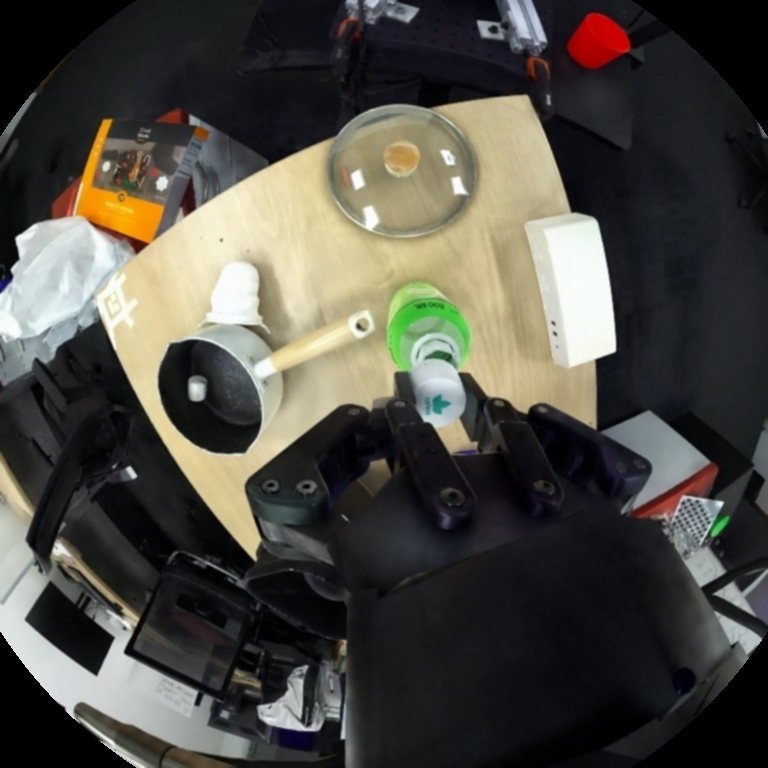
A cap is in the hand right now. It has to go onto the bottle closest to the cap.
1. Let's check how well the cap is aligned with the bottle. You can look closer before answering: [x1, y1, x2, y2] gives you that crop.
[390, 320, 490, 420]
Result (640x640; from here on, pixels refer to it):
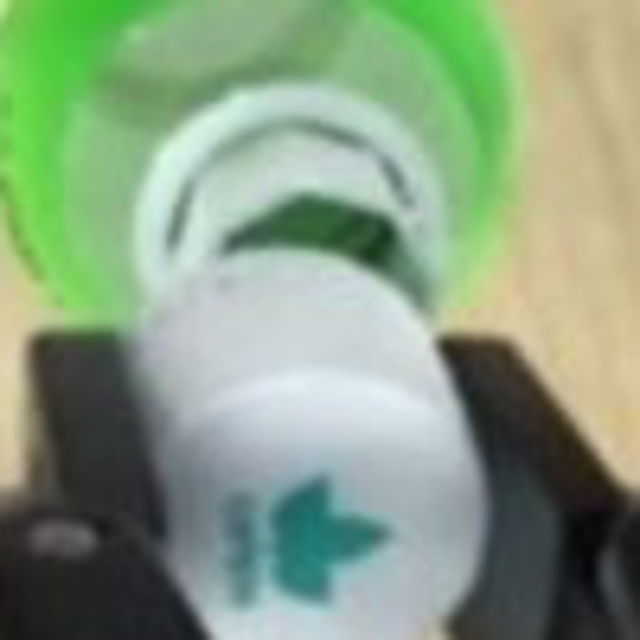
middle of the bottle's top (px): [314, 302]
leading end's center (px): [268, 403]
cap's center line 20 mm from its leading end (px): [305, 538]
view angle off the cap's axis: 32 degrees
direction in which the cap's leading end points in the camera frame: [-0.01, -0.52, 0.85]
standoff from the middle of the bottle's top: 17.7 mm
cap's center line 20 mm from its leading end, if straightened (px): [293, 506]
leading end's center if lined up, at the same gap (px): [339, 375]
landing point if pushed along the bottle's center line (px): [250, 328]

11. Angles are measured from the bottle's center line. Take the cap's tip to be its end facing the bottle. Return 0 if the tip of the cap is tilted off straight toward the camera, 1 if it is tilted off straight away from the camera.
0

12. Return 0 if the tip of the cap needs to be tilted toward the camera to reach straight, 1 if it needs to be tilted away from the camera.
1
